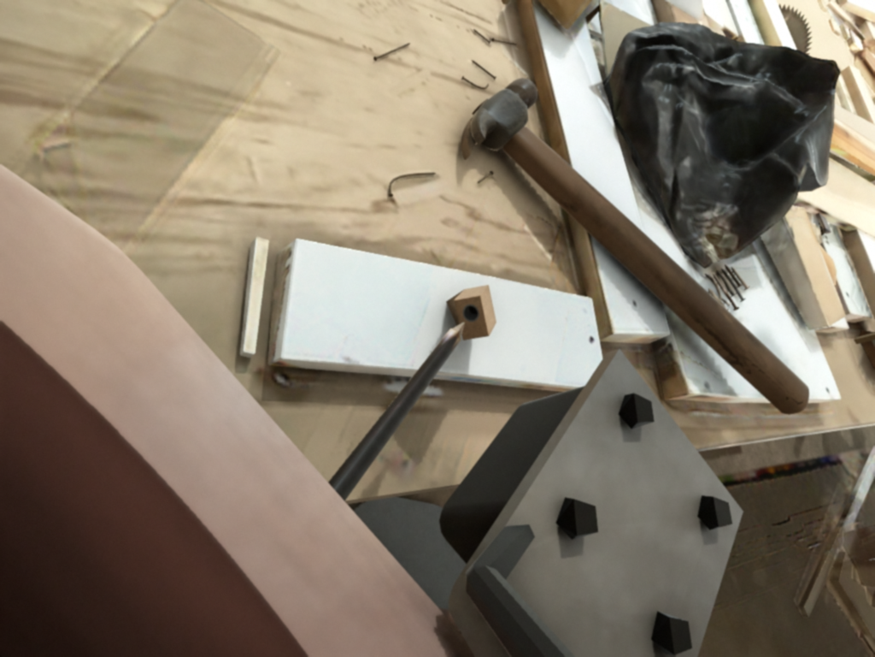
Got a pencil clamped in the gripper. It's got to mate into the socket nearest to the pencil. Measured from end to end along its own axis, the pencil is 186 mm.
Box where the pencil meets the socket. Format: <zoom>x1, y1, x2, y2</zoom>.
<zoom>430, 290, 530, 390</zoom>
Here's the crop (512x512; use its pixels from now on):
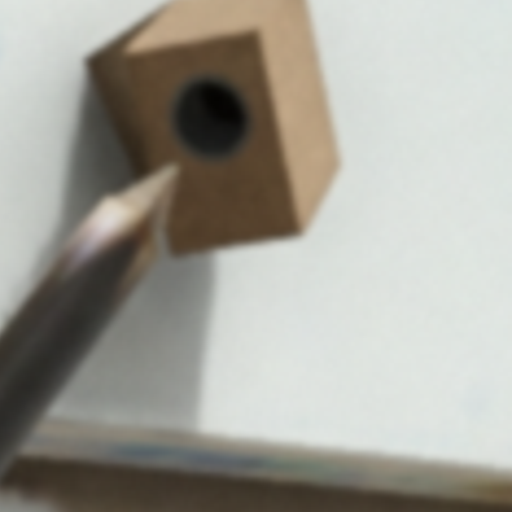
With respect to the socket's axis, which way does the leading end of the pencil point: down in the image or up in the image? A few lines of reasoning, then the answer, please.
Leading end at [175, 167]
30 mm back along its center line: [61, 316]
If it were straight, that would be at [107, 259]
The difference has a component of 62.7 px down in the image
At about 11.57 px/mm, that's 62.7 / 11.57 = 5.4 mm
Its rear end leans asin(5.4 / 30) = 10° that way, so its leading end points up in the image
Final answer: up
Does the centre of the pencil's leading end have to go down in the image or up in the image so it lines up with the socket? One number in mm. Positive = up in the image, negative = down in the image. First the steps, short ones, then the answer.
Leading end at [175, 167], socket at [209, 118]
Gap along the axis ≈ 8.9 mm
Pushed straight in, it lands at [193, 144]
Its miss has a component of 26.9 px down in the image
Scale that way ≈ 10.22 px/mm
Offset = 26.9 / 10.22 = 2.6 mm
Final answer: +2.6
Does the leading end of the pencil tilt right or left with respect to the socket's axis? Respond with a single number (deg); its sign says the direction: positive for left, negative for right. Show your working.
Leading end at [175, 167]
30 mm back along its center line: [61, 316]
If it were straight, that would be at [107, 259]
The difference has a component of 47.7 px left
At about 11.87 px/mm, that's 47.7 / 11.87 = 4.0 mm
Its rear end leans asin(4.0 / 30) = 8° that way, so its leading end points right
Final answer: -8
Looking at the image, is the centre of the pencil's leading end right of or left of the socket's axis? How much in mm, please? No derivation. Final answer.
left, 1.6 mm
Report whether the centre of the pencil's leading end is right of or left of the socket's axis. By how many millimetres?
left, 1.6 mm
